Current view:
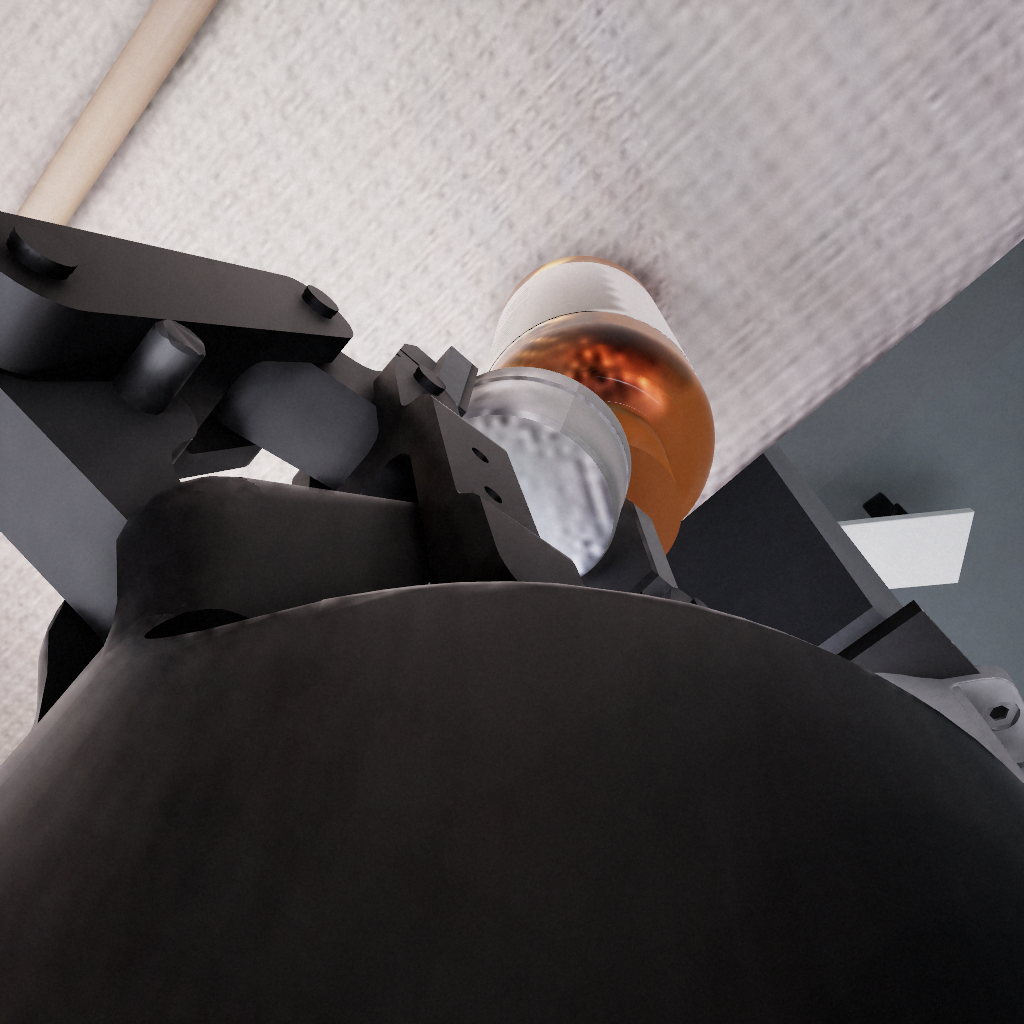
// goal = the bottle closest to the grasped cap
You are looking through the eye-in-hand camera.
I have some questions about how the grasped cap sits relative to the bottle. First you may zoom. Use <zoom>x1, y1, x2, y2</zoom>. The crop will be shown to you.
<zoom>280, 250, 750, 720</zoom>
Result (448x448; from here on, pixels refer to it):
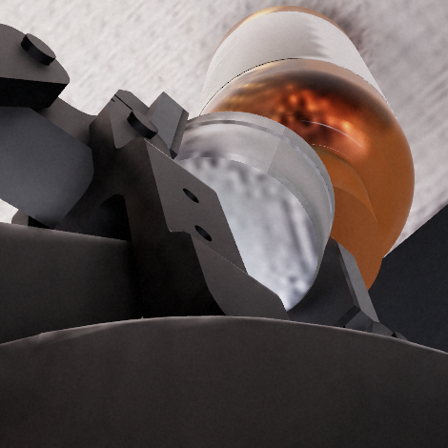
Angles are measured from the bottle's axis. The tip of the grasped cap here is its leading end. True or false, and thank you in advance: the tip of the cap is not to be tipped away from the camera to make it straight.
False
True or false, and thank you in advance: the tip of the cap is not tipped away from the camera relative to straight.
True
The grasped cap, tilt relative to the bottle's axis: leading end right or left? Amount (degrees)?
Right, 12 degrees
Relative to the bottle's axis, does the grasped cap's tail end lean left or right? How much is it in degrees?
Left, 12 degrees
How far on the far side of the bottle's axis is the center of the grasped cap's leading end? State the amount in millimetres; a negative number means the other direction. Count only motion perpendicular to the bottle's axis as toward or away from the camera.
-16.7
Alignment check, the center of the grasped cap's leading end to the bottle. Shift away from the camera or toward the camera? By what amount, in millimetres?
Away, 16.7 mm
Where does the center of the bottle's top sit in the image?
(306, 254)
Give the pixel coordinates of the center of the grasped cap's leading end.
(237, 200)
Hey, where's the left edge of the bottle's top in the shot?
(229, 263)
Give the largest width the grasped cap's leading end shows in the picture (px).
195 px
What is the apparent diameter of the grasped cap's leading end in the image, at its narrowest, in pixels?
165 px
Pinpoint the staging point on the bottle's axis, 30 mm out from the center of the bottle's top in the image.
(319, 321)
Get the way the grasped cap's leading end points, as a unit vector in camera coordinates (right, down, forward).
[0.19, -0.54, 0.82]
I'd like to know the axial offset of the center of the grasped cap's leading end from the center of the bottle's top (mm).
5.1 mm
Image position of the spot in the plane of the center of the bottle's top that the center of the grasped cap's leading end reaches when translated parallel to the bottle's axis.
(236, 192)
